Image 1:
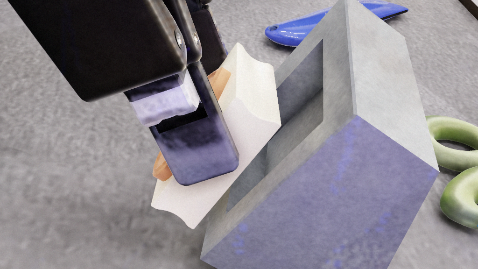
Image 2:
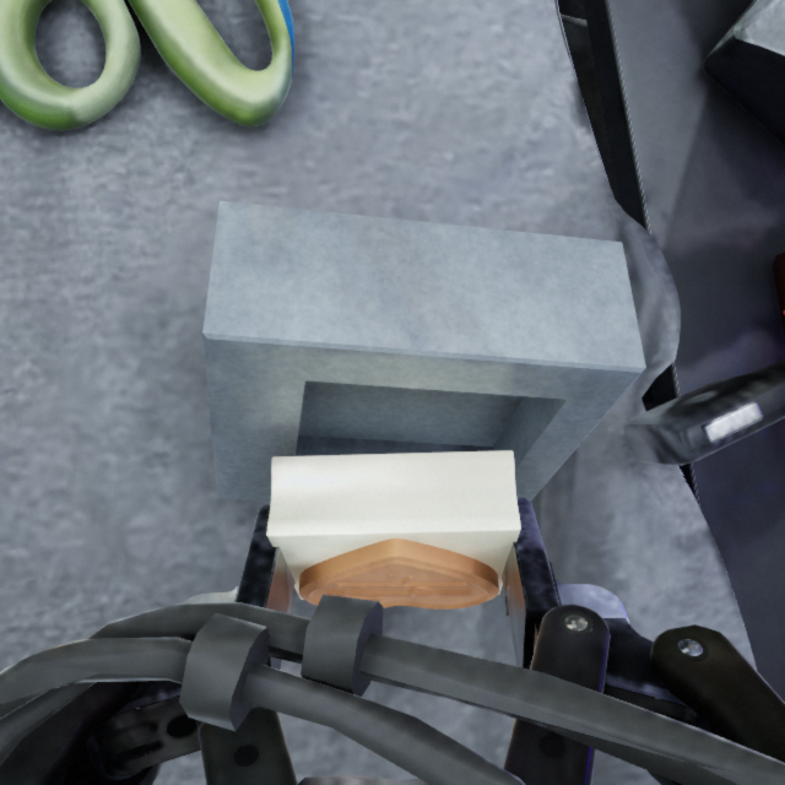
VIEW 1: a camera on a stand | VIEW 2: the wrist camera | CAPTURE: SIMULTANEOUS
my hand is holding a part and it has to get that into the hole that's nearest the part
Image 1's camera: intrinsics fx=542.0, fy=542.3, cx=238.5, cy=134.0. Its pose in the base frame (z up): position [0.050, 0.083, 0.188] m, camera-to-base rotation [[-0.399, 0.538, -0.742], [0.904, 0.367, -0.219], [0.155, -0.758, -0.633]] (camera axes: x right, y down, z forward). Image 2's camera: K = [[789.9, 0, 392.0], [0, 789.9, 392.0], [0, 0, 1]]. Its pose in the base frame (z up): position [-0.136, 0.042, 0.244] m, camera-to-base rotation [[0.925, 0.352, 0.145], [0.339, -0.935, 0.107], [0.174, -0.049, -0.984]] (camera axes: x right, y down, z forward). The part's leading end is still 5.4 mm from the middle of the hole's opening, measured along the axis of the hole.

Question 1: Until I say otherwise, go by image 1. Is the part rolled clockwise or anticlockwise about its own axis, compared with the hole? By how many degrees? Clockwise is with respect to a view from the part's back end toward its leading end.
anticlockwise, 11°

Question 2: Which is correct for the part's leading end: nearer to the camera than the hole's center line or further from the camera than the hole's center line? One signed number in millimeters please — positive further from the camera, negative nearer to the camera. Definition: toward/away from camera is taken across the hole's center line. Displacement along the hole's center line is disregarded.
11.1
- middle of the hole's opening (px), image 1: [275, 123]
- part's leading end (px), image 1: [236, 143]
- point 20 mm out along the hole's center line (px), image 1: [229, 93]
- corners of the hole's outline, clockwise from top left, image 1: [323, 38], [323, 120], [225, 215], [242, 125]
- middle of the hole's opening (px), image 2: [414, 446]
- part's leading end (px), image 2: [395, 496]
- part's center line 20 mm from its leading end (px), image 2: [397, 579]
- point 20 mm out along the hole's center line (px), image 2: [417, 532]
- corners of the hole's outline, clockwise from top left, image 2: [305, 380], [567, 399], [496, 494], [291, 483]
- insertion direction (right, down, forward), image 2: [-0.01, -0.88, 0.48]
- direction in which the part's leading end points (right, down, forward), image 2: [-0.01, -0.87, 0.48]
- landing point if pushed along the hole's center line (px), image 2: [395, 476]
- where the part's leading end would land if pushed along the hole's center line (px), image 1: [247, 150]
